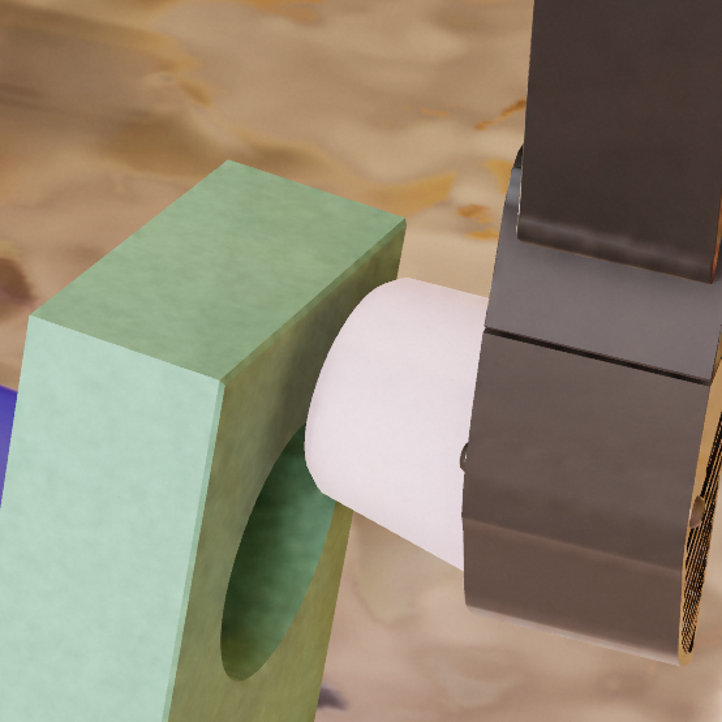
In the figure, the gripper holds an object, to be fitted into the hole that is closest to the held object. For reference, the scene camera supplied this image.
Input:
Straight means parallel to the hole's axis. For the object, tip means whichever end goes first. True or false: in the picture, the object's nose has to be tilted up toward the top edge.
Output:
False
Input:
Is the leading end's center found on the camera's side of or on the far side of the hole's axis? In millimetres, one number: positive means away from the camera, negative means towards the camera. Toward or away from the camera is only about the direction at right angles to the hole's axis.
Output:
-11
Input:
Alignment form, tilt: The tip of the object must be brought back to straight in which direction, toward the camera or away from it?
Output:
The tip must be brought back 3.9° toward the camera.
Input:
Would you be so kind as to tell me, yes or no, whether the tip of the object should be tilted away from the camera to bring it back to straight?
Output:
No
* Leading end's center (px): [356, 381]
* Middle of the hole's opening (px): [282, 547]
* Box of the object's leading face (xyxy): [300, 275, 411, 487]
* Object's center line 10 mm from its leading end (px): [423, 408]
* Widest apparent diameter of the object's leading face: 226 px
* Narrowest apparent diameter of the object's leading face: 78 px
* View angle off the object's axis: 69.8°
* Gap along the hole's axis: 5 mm
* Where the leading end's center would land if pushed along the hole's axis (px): [319, 369]
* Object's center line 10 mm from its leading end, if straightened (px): [426, 405]
